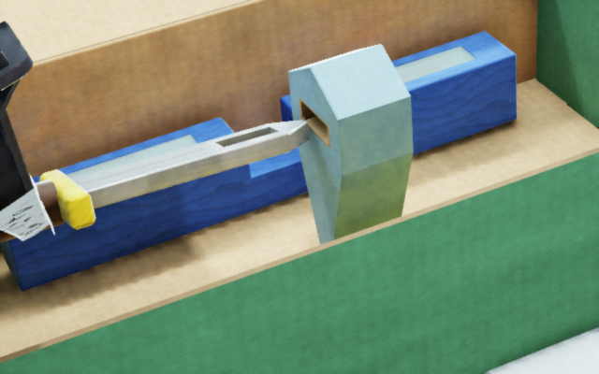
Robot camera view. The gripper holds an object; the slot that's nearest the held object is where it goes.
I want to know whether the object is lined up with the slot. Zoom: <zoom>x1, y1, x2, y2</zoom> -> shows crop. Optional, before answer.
<zoom>130, 10, 410, 290</zoom>
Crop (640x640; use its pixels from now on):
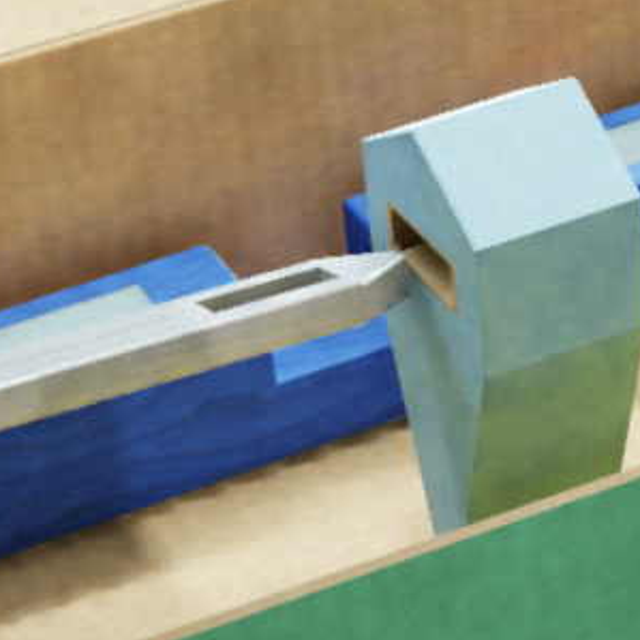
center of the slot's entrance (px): [422, 257]
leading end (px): [405, 272]
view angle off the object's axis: 70°
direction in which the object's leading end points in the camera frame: [0.90, -0.27, 0.33]
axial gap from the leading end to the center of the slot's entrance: 0.9 mm
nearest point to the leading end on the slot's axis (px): [416, 259]
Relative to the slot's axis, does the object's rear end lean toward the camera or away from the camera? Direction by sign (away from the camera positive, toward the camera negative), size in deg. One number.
-1
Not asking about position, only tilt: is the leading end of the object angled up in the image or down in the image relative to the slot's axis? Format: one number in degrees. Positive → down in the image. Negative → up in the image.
2
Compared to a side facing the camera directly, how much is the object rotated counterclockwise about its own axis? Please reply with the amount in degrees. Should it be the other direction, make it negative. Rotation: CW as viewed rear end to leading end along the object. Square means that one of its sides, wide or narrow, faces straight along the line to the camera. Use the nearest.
-16
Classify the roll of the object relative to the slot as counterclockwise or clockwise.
counterclockwise
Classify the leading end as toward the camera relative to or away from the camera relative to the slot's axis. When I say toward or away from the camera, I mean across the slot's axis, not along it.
away
